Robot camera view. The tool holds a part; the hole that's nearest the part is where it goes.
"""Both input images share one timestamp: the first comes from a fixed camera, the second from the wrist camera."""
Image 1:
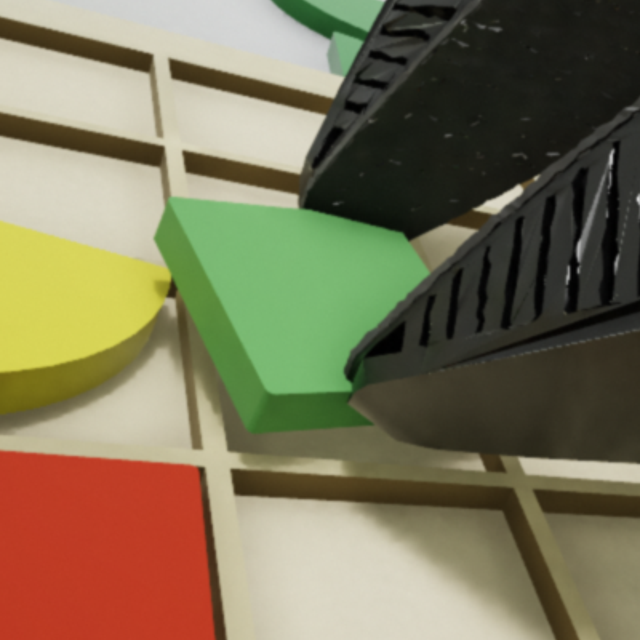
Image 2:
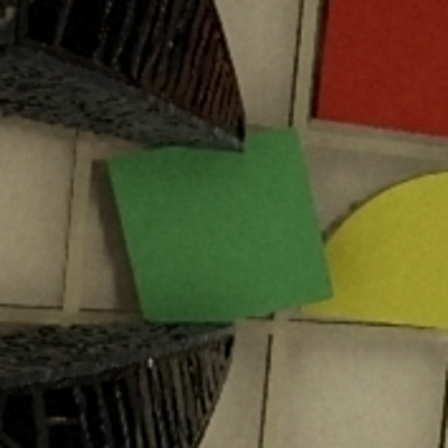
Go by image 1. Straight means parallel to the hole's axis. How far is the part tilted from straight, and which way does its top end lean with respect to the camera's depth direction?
3 degrees, top end toward the camera

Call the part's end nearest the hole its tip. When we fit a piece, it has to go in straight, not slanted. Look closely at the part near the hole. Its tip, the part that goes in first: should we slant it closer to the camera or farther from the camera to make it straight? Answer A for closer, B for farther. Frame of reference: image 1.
A

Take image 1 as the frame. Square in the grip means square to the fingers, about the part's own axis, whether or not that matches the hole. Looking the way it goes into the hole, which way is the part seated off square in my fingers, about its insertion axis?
Counterclockwise

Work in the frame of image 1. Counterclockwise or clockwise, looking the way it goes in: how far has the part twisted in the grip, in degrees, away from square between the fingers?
counterclockwise, 15 degrees

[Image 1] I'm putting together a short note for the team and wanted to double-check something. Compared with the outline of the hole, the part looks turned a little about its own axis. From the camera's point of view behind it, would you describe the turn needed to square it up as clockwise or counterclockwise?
Clockwise

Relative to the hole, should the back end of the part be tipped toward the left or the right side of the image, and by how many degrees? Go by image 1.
Toward the left side, 7 degrees

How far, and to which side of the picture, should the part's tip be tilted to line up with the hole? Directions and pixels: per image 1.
7° to the right

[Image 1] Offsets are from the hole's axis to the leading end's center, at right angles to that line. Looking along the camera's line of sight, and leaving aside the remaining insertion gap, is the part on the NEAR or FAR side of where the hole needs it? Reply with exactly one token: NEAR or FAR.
NEAR

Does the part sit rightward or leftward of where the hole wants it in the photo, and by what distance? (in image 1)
Leftward, 4.0 mm
